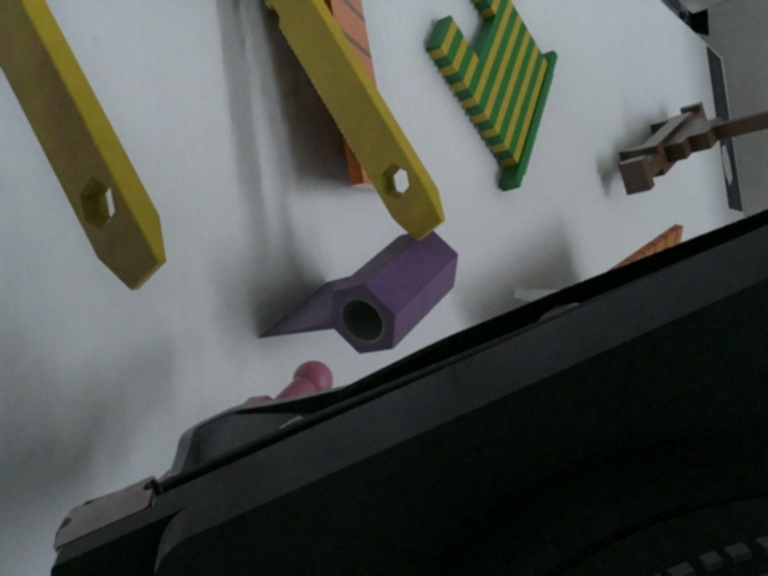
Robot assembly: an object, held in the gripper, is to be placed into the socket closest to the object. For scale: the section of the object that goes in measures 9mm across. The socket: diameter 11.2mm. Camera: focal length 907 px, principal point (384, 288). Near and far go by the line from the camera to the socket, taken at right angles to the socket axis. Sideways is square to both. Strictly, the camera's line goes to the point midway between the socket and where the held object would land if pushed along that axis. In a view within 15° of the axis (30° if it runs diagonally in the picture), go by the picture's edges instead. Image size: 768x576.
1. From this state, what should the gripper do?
Shift the object 0.2 cm toward the top of the picture. Then slide it straight in.
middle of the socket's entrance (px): (362, 320)
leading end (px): (323, 370)
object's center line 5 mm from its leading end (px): (311, 381)
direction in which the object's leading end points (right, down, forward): [0.48, -0.43, 0.76]
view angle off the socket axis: 42°
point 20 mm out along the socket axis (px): (318, 361)
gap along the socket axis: 2.1 cm
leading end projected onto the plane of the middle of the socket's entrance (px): (368, 328)
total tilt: 0°
